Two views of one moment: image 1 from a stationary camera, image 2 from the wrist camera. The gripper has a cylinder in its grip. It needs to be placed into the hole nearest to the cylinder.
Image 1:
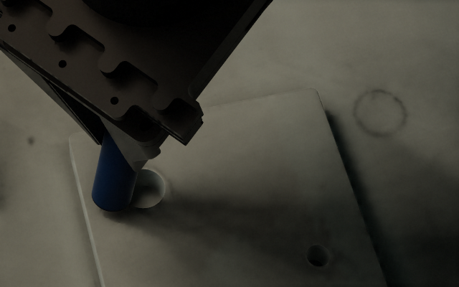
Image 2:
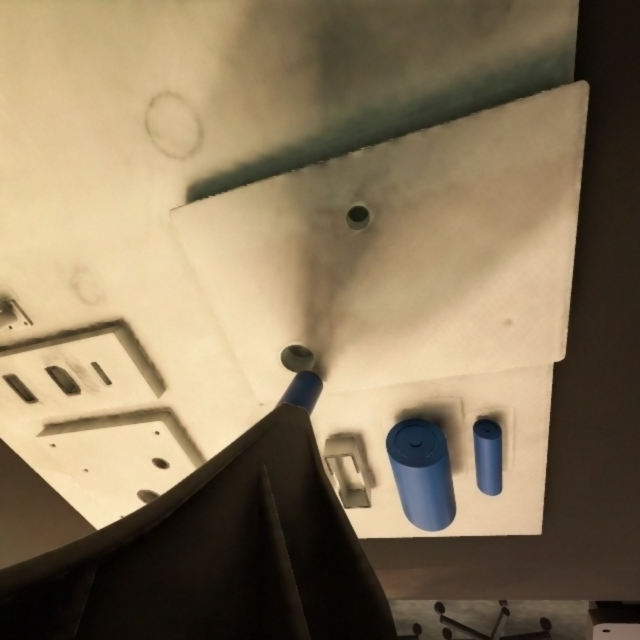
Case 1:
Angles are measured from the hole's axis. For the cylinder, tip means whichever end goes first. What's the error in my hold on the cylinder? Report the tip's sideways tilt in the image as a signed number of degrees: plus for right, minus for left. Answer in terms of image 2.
10°
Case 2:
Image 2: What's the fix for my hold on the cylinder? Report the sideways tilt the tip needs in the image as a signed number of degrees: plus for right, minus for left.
-10°
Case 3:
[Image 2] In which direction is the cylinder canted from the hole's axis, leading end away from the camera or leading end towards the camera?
Away
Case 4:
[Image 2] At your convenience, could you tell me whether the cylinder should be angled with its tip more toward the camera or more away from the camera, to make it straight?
Toward
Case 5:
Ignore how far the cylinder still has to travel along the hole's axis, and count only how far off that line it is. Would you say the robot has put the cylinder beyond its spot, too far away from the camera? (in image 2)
Yes
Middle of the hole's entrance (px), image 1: x=143, y=188
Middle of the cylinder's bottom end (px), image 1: x=111, y=196
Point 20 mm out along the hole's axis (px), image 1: x=144, y=163
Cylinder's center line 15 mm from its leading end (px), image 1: x=116, y=173
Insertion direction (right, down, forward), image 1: [-0.08, 0.50, 0.86]
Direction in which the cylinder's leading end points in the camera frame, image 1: [-0.21, 0.61, 0.76]
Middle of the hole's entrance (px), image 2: x=297, y=359
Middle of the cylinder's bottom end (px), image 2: x=308, y=383
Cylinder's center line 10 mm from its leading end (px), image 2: x=302, y=394
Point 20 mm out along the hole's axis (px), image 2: x=289, y=386
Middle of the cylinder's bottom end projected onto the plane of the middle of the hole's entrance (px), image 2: x=309, y=379
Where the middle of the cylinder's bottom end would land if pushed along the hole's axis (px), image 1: x=111, y=200
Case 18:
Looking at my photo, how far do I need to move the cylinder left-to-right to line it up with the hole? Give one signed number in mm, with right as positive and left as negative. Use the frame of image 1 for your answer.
+12 mm
